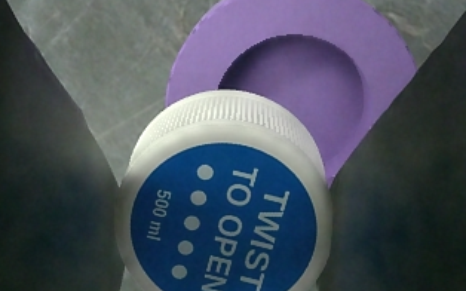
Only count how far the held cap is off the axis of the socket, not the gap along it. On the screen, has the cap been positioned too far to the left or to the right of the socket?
It has been positioned too far to the left.
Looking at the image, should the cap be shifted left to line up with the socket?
No
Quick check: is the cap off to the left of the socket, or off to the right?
It's off to the left.
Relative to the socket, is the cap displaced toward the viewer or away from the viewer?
Away from the viewer
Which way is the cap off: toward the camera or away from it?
Away from the camera, 1.0 mm.
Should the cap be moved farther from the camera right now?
No
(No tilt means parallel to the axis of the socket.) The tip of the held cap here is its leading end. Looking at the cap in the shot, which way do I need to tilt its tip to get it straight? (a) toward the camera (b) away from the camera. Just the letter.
b
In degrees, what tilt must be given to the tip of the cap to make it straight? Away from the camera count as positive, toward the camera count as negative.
+2°
